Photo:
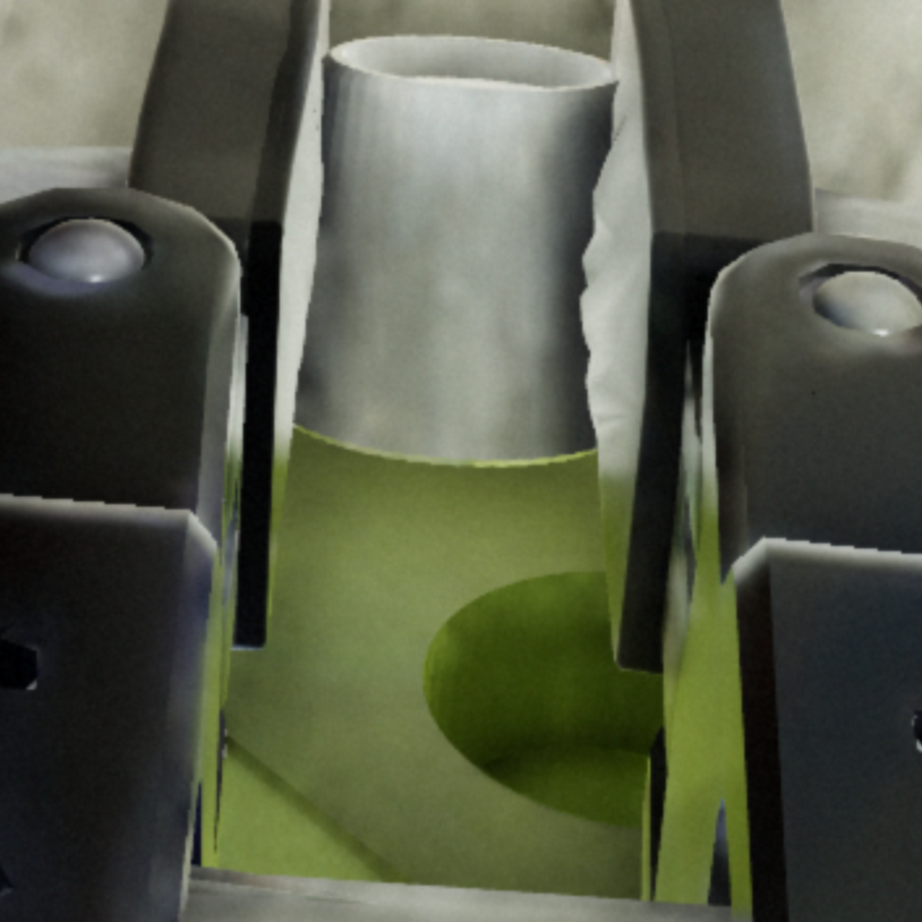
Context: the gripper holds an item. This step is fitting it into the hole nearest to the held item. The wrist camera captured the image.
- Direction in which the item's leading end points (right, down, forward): [-0.06, 0.99, 0.12]

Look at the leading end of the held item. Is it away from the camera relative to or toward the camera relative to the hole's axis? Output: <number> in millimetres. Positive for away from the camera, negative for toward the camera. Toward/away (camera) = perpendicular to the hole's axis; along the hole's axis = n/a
+9.7
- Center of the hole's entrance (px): (634, 693)
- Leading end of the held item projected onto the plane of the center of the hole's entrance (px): (434, 549)
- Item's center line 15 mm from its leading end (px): (467, 120)

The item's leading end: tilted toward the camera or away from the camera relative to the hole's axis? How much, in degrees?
Toward, 15°

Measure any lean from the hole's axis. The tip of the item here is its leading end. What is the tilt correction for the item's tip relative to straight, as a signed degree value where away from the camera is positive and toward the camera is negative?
+15°
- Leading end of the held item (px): (448, 415)

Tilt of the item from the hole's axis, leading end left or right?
Right

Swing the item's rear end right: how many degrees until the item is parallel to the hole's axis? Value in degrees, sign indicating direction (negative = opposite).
+3
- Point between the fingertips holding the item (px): (470, 58)
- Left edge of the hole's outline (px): (423, 663)
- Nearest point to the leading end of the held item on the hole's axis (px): (653, 553)
